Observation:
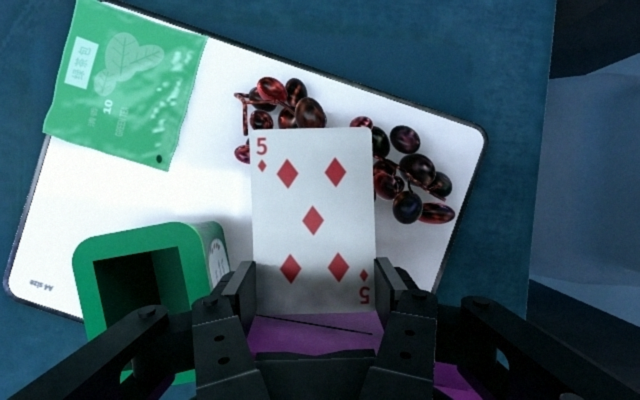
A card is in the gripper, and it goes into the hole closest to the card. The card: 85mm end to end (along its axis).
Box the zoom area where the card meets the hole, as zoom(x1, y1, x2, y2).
zoom(110, 10, 500, 400)
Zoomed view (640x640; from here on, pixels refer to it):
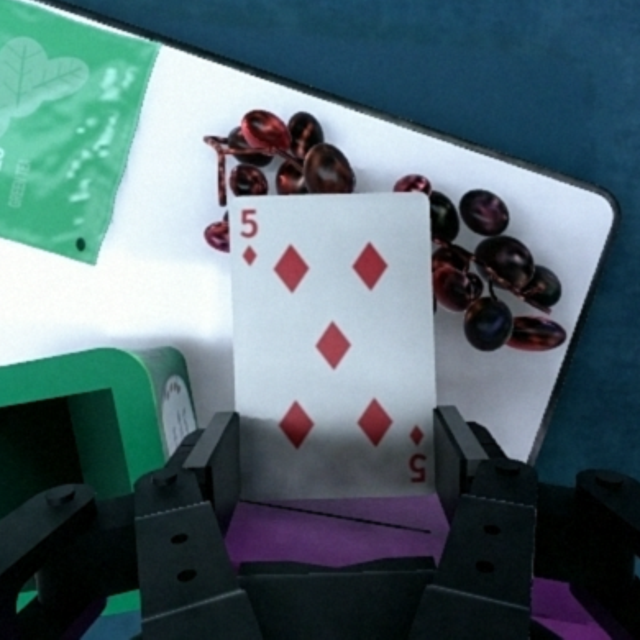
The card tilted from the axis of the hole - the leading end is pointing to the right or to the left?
right
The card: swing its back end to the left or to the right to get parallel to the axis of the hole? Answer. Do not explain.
right
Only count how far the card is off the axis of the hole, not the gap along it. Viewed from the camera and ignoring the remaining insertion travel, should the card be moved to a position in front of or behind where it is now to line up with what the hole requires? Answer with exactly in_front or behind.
behind
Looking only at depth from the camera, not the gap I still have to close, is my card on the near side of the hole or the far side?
It's on the near side.
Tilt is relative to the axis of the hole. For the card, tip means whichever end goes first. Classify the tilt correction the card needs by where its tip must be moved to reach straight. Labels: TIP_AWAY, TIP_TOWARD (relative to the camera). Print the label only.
TIP_AWAY
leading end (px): [338, 498]
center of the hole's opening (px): [334, 516]
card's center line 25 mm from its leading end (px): [335, 408]
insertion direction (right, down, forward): [-0.17, 0.98, 0.05]
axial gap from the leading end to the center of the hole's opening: 8.2 mm
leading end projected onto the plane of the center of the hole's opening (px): [333, 526]
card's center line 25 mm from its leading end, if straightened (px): [353, 410]
